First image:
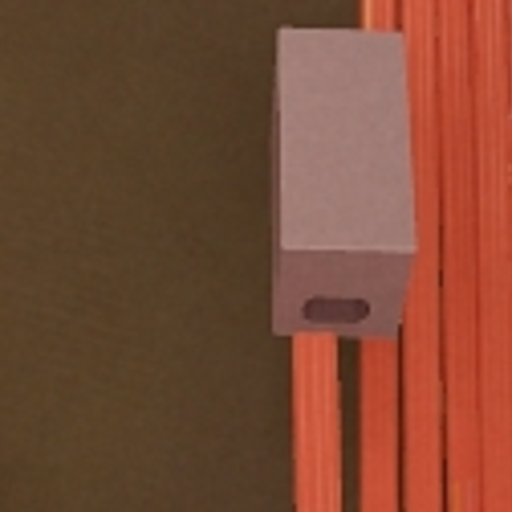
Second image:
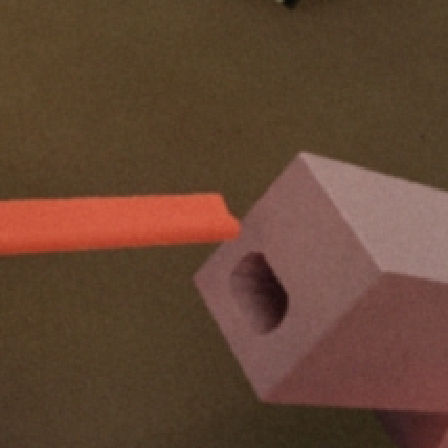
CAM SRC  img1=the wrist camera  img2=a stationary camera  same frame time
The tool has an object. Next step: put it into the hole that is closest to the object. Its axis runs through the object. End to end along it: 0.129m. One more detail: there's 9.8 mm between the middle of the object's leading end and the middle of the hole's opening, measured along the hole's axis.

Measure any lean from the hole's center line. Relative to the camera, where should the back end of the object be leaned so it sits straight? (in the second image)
Toward the camera

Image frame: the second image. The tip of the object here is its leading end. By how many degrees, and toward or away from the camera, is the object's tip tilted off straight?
8 degrees, toward the camera.

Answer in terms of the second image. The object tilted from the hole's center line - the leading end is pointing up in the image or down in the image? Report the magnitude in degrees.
Up, 11°

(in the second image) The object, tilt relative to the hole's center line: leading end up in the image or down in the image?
Up

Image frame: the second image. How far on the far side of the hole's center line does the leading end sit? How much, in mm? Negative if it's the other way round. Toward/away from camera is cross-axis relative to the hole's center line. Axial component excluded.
-1.6

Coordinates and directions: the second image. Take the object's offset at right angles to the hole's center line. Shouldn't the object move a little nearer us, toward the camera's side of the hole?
No

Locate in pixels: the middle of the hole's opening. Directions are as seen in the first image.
[335, 310]

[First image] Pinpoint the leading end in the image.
[314, 335]

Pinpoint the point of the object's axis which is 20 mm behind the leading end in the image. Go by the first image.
[317, 466]

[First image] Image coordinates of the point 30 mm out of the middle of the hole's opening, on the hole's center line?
[341, 480]

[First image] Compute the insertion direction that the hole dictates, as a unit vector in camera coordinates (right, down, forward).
[-0.01, -0.88, 0.48]

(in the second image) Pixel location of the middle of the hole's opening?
[258, 293]

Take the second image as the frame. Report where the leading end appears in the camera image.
[225, 216]

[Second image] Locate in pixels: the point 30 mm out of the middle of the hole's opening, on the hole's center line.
[71, 264]

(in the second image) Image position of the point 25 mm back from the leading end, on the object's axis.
[39, 225]

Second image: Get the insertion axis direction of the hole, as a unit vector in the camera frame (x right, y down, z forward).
[0.73, 0.21, 0.66]

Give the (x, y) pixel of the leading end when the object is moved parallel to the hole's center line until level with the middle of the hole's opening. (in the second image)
[279, 227]

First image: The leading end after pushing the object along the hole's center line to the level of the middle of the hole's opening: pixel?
[313, 281]

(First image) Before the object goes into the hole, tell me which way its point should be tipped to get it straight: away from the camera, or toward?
Away
